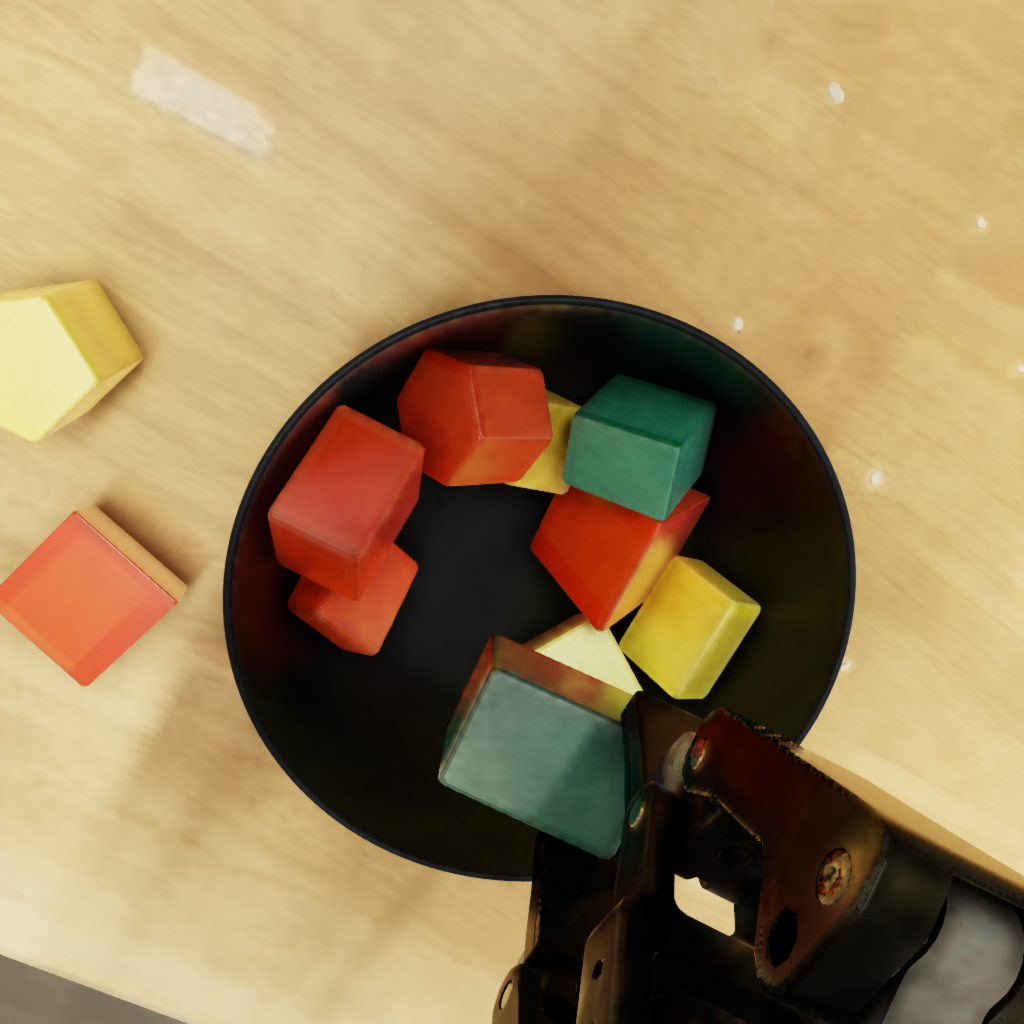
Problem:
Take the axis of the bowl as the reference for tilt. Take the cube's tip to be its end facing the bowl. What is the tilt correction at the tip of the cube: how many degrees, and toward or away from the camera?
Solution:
13.5° toward the camera
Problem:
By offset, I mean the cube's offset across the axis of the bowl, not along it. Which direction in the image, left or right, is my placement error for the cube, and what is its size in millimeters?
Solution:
Left, 6 mm
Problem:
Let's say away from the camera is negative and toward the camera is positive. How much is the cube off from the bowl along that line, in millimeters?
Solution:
-10 mm
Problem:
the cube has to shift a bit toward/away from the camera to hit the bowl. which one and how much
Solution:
toward, 10 mm
